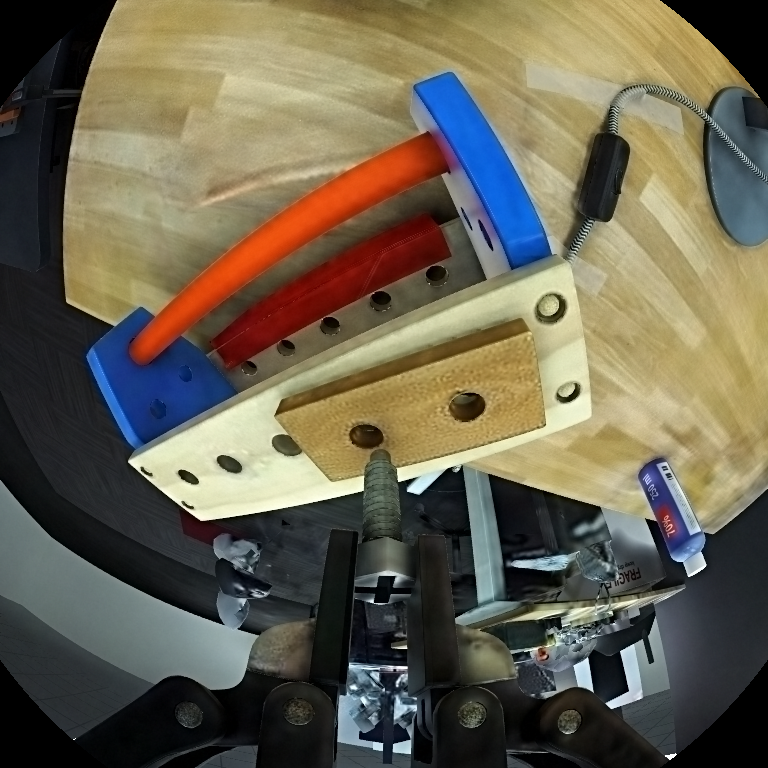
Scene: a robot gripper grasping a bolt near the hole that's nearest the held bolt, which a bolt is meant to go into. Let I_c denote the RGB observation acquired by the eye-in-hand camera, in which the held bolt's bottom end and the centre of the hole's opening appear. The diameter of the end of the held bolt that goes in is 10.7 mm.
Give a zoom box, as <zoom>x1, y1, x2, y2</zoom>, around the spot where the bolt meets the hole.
<zoom>290, 390, 500, 600</zoom>
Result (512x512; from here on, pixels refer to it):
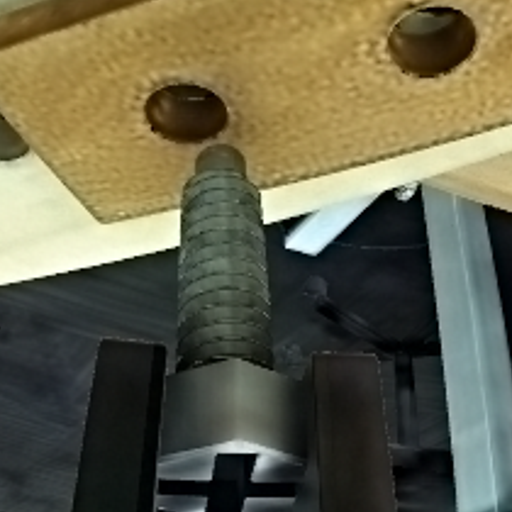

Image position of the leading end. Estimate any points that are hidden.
x=220, y=161

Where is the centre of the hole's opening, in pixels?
x=186, y=115

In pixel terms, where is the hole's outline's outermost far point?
x=184, y=142

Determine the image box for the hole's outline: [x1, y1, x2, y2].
[144, 85, 227, 142]

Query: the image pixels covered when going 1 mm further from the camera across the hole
4.7

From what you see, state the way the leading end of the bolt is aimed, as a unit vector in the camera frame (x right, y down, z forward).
[-0.02, -0.47, 0.88]

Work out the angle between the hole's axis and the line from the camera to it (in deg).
48°

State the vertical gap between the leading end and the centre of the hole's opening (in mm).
4.6 mm

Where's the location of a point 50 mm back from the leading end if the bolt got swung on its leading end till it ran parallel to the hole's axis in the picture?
x=194, y=504

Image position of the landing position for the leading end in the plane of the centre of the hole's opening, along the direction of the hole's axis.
x=222, y=138

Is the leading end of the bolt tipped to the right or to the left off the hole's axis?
Left

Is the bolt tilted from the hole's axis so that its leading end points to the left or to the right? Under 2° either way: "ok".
Left

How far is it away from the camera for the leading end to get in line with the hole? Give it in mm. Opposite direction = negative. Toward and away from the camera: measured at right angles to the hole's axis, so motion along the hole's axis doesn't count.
-4.3

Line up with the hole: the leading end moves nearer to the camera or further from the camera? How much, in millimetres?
Nearer, 4.3 mm

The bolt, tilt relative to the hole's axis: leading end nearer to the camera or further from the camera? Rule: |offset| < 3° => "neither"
Further

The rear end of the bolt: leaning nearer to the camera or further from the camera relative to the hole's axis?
Nearer
